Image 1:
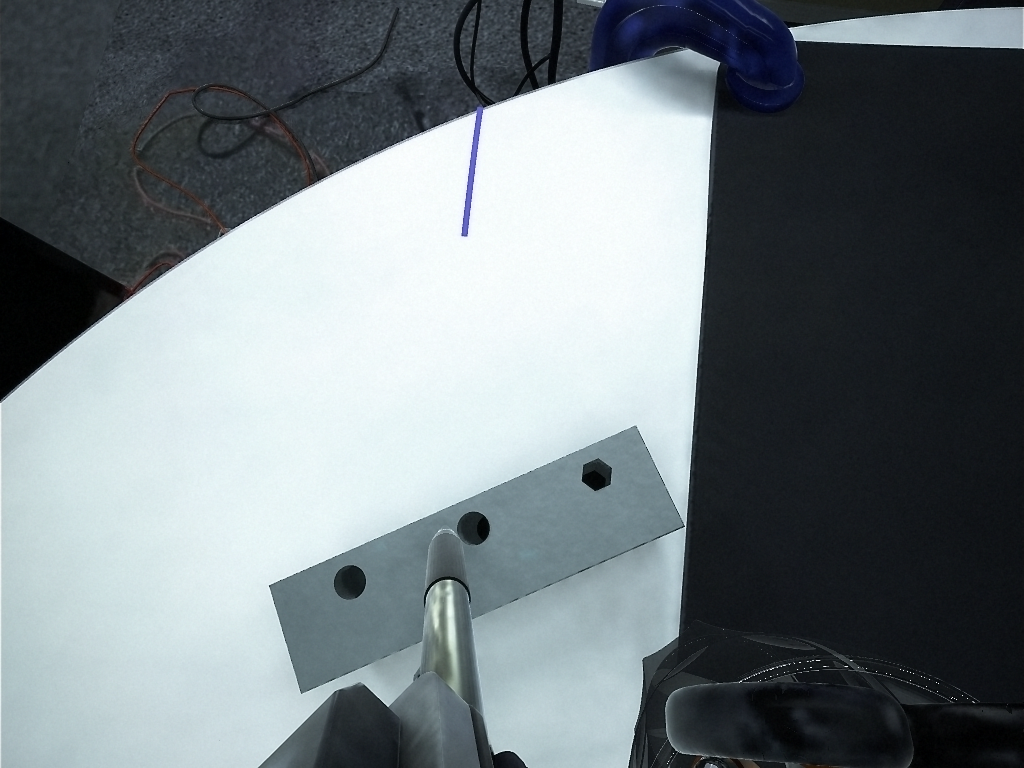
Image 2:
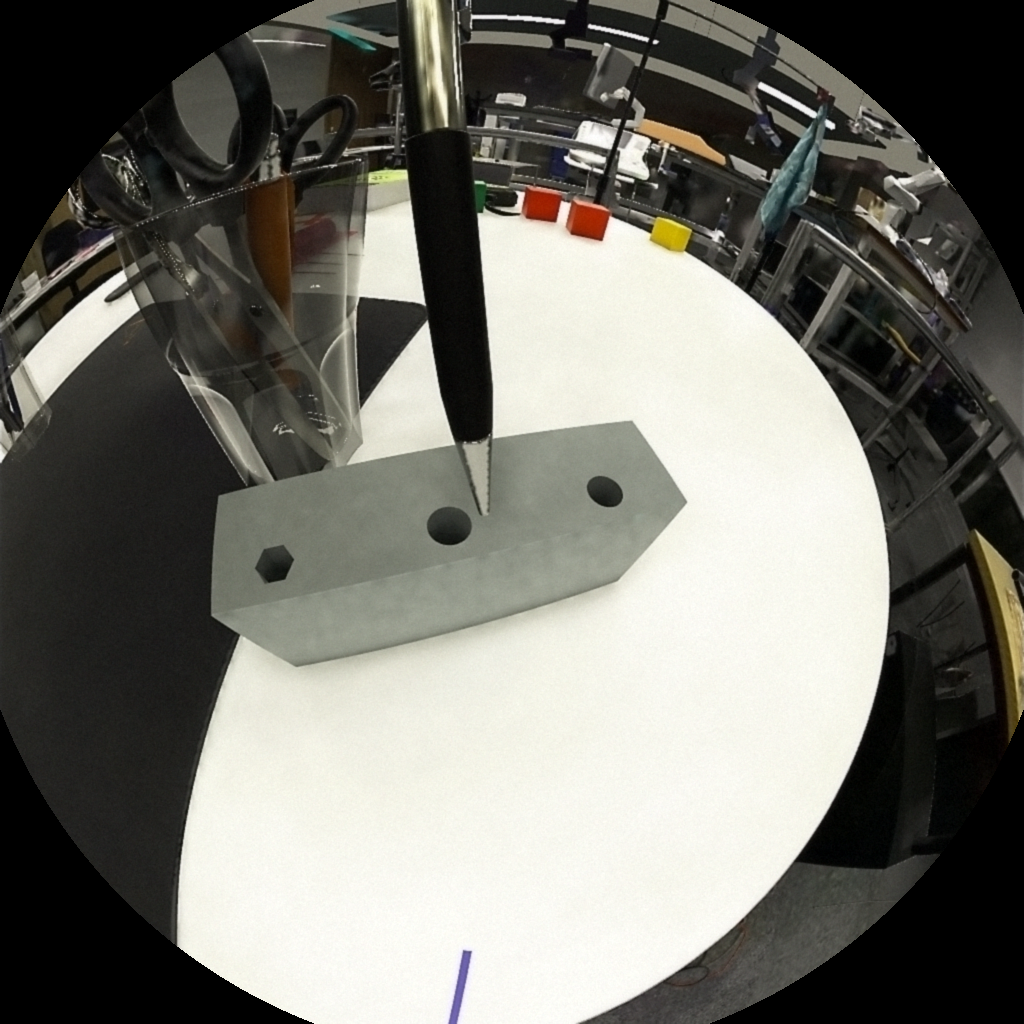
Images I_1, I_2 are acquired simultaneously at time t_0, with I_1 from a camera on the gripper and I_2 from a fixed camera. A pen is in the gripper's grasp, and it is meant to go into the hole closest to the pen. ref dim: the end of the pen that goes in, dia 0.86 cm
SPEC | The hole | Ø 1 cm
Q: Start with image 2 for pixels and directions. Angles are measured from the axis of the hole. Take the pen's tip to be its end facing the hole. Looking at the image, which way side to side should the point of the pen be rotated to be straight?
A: Left

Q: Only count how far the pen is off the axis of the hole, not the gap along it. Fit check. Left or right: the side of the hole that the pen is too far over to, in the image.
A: Right

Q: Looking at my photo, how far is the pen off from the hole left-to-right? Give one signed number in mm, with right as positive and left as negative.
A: +7.3 mm

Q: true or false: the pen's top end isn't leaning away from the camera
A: false

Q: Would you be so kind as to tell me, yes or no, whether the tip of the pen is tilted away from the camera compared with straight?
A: No
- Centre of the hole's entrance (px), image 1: [473, 528]
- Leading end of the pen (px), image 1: [445, 528]
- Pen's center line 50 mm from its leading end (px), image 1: [446, 574]
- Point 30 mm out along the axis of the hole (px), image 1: [454, 528]
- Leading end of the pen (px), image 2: [484, 512]
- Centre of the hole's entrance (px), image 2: [449, 525]
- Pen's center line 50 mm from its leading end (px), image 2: [449, 255]
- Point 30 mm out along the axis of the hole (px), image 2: [452, 426]
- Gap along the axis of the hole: 6.5 mm
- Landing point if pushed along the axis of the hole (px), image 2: [481, 529]
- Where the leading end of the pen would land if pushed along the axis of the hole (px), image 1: [449, 528]
